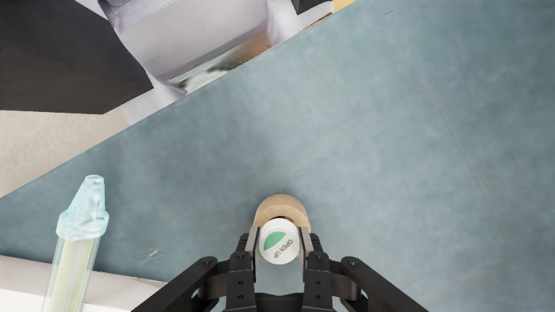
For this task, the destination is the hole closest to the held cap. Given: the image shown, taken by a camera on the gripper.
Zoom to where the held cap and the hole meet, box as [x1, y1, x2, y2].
[230, 180, 330, 280]
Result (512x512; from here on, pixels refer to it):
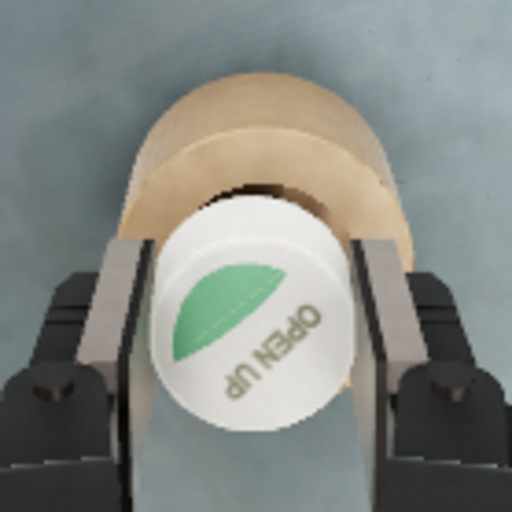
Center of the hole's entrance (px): [263, 273]
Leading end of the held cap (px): [252, 290]
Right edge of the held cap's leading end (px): [351, 288]
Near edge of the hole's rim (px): [262, 184]
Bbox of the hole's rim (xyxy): [170, 184, 357, 361]
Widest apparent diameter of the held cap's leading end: 200 px
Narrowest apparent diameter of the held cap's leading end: 186 px
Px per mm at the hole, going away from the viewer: 5.5
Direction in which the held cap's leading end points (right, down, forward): [-0.01, -0.14, 0.99]
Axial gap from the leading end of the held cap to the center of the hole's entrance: 18 mm
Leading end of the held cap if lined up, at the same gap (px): [265, 327]
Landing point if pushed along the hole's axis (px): [251, 240]
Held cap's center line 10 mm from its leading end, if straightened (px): [252, 323]

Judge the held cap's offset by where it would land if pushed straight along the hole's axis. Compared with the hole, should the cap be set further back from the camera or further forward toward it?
Further back

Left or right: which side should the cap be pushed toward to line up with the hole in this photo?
right

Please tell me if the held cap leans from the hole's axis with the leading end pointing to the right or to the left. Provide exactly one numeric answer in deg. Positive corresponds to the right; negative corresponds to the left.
-1
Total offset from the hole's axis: 6 mm
